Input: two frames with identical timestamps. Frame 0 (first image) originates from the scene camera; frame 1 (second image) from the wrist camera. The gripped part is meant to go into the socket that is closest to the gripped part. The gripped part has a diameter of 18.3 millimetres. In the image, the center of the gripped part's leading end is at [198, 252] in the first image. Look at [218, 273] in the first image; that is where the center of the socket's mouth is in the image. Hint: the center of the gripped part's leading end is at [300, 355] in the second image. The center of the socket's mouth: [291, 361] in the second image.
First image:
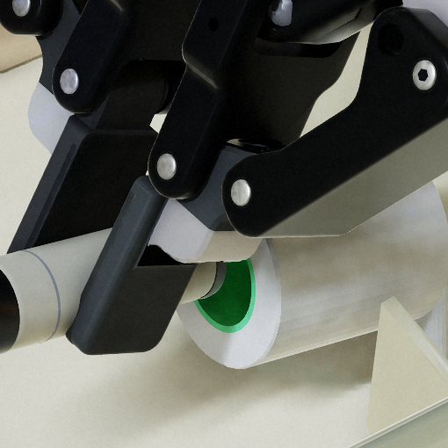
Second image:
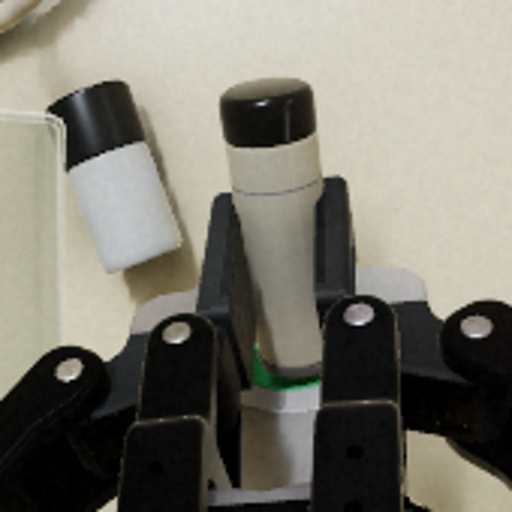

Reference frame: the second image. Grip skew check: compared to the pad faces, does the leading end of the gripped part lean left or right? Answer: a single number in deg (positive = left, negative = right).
1
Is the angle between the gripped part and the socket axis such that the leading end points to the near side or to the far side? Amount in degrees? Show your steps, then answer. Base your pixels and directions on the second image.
If it were straight, the gripped part would be seen about 60° from end-on
It's seen about 57° from end-on
Its back end leans 60 - 57 = 3° to the near side, so its leading end points to the far side
Final answer: far side, 3°
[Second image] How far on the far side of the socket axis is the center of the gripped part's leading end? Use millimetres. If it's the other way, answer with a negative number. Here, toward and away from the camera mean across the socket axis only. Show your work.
The second image: leading end at [300, 355], socket at [291, 361]
The first image: leading end at [198, 252], socket at [218, 273]
Let g be the gap along the axis, d the offset away from the second image's camera, and s the offset to the right in the second image
s ≈ 2.2 mm
In the second image it looks 1.2 mm out along the axis: 0.86 g + 0.51 d = 1.2
In the first image it looks -5.2 mm across the axis (down is positive): 0.78 d - 0.63 s = -5.2
Solving: g = 4.3 mm, d = -4.9 mm
Final answer: -4.9
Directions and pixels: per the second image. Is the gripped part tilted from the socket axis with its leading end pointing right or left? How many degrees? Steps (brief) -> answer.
Leading end at [300, 355]
50 mm back along its center line: [271, 138]
If it were straight, that would be at [285, 133]
The difference has a component of 14.1 px left
At about 5.19 px/mm, that's 14.1 / 5.19 = 2.7 mm
Its back end leans asin(2.7 / 50) = 3° that way, so its leading end points right
Final answer: right, 3°
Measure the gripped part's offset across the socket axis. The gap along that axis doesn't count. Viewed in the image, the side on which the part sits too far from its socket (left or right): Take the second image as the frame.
Right
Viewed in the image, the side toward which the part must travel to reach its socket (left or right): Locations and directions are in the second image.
Left
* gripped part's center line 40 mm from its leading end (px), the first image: [38, 294]
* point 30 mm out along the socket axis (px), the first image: [95, 306]
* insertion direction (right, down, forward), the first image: [0.76, -0.21, 0.61]
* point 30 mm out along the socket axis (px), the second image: [281, 239]
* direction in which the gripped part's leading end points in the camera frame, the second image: [0.09, 0.82, 0.56]
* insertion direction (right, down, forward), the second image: [0.04, 0.85, 0.53]
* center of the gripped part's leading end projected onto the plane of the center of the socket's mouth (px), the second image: [301, 372]
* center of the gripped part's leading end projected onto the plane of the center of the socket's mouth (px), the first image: [215, 247]
